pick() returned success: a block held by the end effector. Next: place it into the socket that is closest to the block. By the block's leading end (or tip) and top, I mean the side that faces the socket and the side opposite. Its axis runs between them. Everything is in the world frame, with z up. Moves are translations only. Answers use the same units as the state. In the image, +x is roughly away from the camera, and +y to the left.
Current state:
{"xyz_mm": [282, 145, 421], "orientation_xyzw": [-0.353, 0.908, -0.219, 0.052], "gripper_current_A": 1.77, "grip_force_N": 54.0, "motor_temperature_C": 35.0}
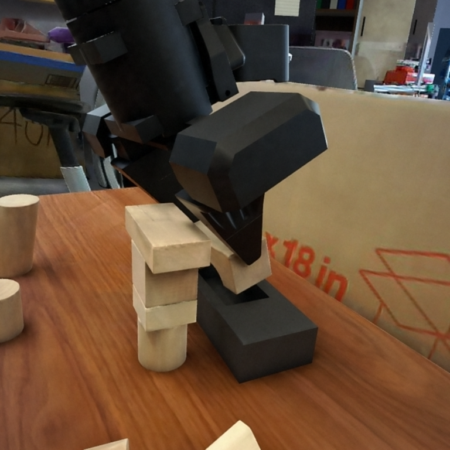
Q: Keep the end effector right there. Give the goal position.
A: [282, 145, 421]
